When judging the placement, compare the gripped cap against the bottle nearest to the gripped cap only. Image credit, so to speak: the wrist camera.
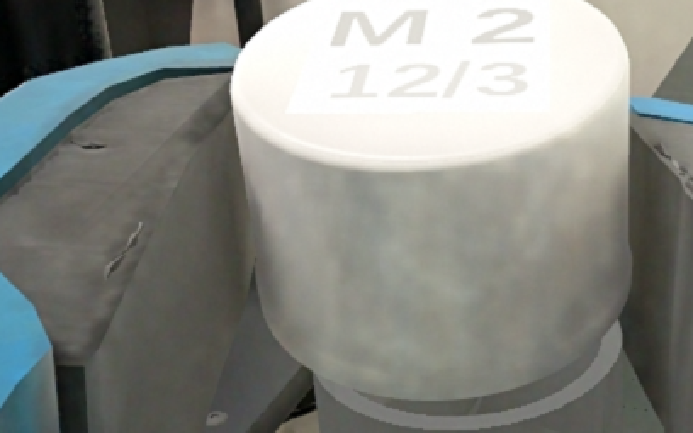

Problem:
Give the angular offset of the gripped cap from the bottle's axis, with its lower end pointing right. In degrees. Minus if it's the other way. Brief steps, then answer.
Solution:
Lower end at [445, 262]
20 mm back along its center line: [433, 110]
If it were straight, that would be at [432, 94]
The difference has a component of 0.5 px right
At about 9.59 px/mm, that's 0.5 / 9.59 = 0.1 mm
Its rear end leans asin(0.1 / 20) = 0° that way
Final answer: 0

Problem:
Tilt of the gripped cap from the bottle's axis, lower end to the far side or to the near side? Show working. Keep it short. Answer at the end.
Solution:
If it were straight, the gripped cap would be seen about 62° from end-on
It's seen about 51° from end-on
Its rear end leans 62 - 51 = 11° to the near side, so its lower end points to the far side
Final answer: far side

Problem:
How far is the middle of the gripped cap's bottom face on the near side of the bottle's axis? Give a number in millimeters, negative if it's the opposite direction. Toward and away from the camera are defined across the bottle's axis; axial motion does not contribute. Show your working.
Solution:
Lower end at [445, 262], bottle at [465, 334]
Gap along the axis ≈ 8.2 mm
Pushed straight on, it lands at [450, 326]
Its miss has a component of 8.5 px to the far side
Scale that way ≈ 4.66 px/mm
Offset = 8.5 / 4.66 = 1.8 mm
Final answer: -1.8
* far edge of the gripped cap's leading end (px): [438, 160]
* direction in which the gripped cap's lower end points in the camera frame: [0.05, 0.86, 0.51]
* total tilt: 11°
